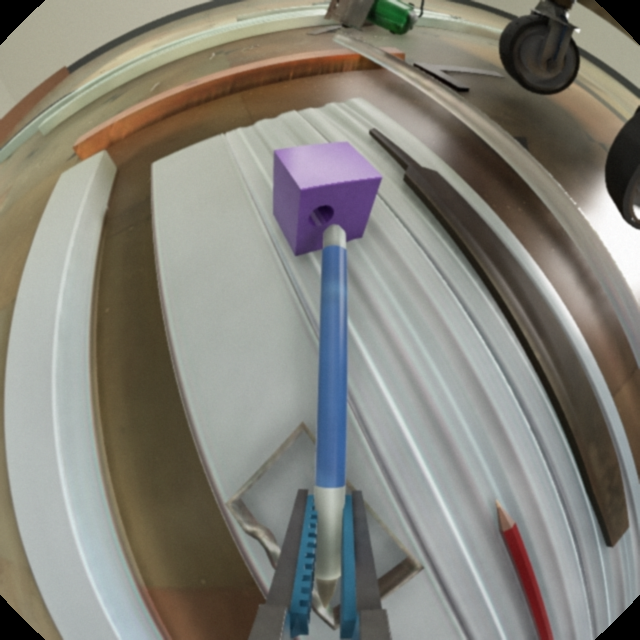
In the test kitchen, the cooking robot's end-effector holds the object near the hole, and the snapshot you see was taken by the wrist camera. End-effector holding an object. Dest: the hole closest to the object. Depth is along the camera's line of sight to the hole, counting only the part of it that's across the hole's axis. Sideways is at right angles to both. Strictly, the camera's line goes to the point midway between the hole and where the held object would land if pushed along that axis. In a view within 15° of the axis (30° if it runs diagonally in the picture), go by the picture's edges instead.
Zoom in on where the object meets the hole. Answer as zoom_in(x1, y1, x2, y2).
zoom_in(270, 150, 420, 300)
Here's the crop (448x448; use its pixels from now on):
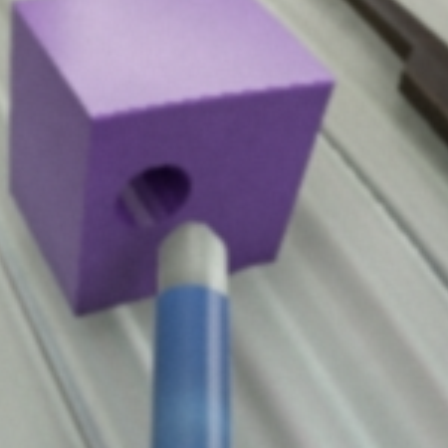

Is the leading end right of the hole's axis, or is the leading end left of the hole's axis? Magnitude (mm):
1.8 mm right

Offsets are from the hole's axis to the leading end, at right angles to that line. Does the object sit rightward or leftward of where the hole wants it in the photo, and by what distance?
Rightward, 1.8 mm

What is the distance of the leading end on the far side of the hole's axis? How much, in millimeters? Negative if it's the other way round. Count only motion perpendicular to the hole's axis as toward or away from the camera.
-3.9

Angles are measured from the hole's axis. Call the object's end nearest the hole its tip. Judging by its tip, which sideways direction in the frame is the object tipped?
Right

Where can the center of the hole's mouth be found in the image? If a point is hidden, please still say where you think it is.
(153, 197)

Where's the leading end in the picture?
(192, 233)

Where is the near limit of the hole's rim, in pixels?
(137, 174)

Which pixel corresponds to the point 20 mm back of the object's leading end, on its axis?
(191, 358)

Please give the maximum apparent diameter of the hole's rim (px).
84

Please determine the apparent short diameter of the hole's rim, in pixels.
53

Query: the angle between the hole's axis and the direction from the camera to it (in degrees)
50

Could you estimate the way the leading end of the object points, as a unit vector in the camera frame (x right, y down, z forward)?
[0.03, -0.95, 0.33]

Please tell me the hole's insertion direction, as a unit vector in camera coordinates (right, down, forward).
[-0.42, -0.83, 0.37]

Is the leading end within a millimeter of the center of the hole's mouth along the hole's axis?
no

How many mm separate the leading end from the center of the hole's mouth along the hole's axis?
12.5 mm

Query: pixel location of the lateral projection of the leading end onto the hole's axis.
(190, 253)

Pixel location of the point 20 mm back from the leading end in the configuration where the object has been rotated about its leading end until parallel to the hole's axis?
(261, 339)

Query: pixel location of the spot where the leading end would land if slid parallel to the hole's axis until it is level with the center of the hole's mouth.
(154, 176)
